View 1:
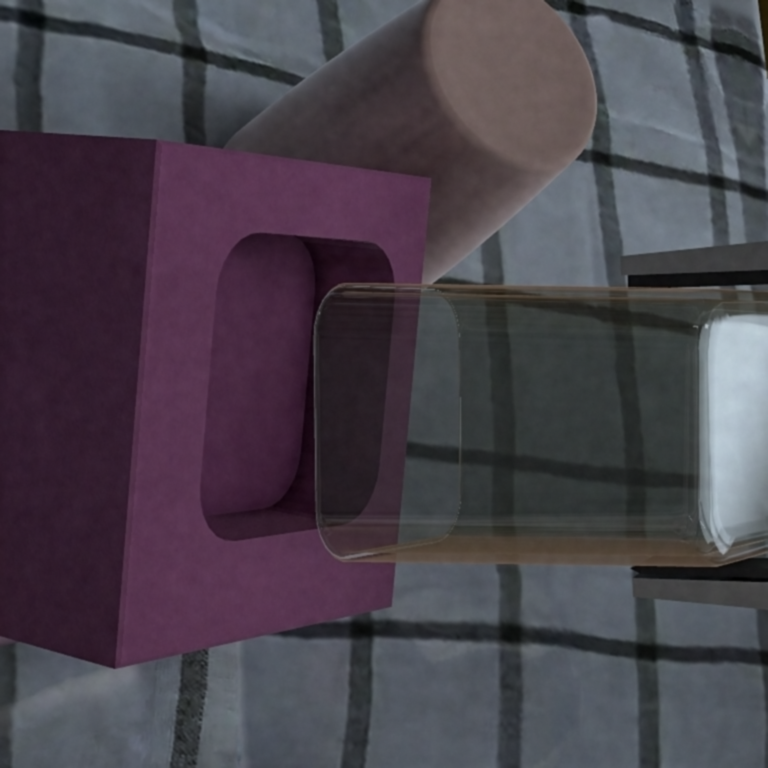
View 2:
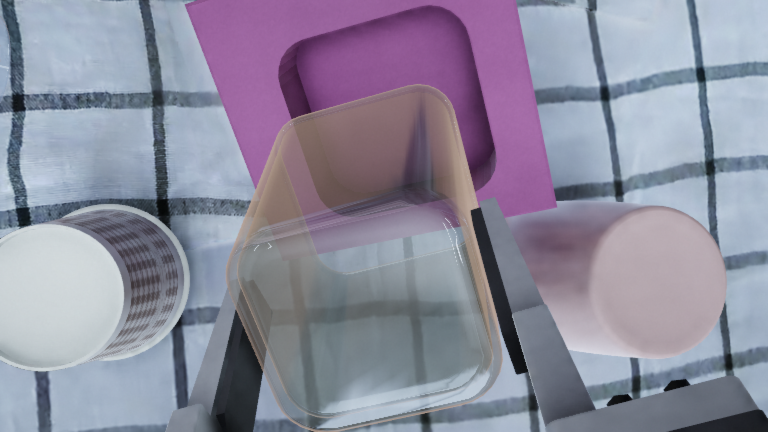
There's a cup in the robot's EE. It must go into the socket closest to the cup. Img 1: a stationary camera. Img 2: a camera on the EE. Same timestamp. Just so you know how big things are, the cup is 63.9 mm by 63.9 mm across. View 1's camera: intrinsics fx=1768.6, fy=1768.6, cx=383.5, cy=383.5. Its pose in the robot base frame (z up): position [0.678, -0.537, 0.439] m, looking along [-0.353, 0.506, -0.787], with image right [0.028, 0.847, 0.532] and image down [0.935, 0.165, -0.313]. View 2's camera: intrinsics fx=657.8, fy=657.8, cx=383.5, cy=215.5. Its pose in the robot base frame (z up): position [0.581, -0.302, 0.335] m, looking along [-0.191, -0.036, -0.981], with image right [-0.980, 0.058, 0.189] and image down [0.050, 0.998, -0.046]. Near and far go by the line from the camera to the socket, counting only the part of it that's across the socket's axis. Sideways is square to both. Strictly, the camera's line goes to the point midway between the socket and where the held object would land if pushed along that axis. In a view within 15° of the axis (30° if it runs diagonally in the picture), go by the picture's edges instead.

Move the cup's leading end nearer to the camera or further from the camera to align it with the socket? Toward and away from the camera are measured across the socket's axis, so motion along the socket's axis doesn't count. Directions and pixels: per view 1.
nearer
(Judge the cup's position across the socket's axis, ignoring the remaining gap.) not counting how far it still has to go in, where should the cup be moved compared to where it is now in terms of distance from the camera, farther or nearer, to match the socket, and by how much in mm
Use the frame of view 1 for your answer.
nearer, 20.4 mm
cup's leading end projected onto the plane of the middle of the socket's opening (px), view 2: [384, 173]
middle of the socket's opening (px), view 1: [303, 386]
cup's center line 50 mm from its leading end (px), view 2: [374, 247]
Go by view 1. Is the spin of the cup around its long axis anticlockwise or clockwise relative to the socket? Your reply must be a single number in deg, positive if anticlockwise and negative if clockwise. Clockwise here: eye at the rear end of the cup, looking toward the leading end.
0
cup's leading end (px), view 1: [391, 419]
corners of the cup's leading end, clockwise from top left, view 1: [310, 281], [460, 287], [463, 540], [314, 567]
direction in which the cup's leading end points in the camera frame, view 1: [-0.83, 0.00, 0.56]
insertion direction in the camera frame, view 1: [-0.82, -0.12, 0.55]
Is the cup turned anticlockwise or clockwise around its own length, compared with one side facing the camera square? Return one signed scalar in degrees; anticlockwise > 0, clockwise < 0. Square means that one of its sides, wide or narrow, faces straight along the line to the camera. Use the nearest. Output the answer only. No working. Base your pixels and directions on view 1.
+3
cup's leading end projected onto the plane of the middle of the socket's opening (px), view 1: [350, 412]
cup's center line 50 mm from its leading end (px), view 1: [579, 421]
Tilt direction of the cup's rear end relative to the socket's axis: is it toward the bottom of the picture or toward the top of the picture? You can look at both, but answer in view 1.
up
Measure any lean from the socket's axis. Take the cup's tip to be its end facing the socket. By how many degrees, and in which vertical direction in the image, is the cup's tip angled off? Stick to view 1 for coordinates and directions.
7° down
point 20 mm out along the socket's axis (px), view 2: [379, 136]
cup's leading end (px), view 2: [379, 186]
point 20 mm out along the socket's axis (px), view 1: [374, 396]
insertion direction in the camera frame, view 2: [0.14, -0.41, 0.90]
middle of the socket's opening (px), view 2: [387, 119]
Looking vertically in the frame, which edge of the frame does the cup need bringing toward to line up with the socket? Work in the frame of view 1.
The top edge
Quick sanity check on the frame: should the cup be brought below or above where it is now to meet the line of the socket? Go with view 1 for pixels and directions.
Above
